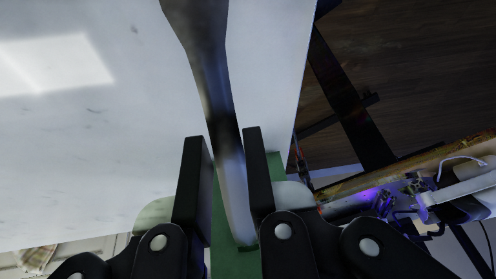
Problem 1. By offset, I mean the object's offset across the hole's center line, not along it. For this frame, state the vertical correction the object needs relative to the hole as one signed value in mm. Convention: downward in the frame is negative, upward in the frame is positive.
+1.2 mm
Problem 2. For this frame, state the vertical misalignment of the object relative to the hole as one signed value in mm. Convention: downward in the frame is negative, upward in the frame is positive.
-1.2 mm
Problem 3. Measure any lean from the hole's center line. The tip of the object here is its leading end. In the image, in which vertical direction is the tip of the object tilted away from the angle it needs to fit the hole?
Down
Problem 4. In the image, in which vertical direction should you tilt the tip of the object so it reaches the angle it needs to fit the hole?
Up
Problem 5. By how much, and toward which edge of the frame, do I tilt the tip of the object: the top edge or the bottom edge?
16° toward the top edge
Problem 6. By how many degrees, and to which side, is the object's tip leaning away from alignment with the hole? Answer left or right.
5 degrees, right
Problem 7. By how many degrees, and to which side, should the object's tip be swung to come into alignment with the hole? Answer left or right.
5 degrees, left
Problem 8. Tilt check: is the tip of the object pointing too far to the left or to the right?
right
